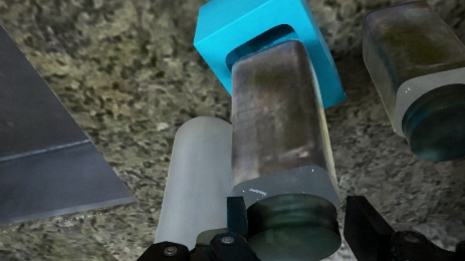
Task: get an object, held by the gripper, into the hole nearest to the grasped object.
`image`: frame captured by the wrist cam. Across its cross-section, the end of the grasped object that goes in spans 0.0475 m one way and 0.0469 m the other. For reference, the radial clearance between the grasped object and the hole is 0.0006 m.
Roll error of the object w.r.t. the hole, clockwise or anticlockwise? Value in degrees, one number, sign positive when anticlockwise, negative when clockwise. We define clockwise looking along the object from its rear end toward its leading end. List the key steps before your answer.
Across its leading end, its midline runs from (242, 86) to (310, 61)
Matched to the hole, that would run from (244, 88) to (309, 58)
So it's rolled about 6° clockwise
Answer: -6
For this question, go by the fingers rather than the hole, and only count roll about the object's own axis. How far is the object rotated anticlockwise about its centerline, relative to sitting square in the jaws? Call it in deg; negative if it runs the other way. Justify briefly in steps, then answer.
Across its leading end, its midline runs from (242, 86) to (310, 61)
Square in the fingers, that would run from (239, 74) to (311, 74)
So it's rolled about 26° anticlockwise
Answer: 26
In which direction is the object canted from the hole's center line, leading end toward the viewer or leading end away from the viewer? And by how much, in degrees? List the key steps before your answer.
If it were straight, the object would be seen about 33° from end-on
It's seen about 41° from end-on
Its rear end leans 41 - 33 = 8° away from the viewer, so its leading end points toward the viewer
Answer: toward, 8°
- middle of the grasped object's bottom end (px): (275, 74)
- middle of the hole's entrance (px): (270, 67)
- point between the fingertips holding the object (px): (292, 215)
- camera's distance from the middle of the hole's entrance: 24.5 cm
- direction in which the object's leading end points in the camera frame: [-0.02, -0.80, 0.60]
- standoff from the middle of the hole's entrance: 8.2 mm
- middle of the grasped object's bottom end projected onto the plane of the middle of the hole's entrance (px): (274, 67)
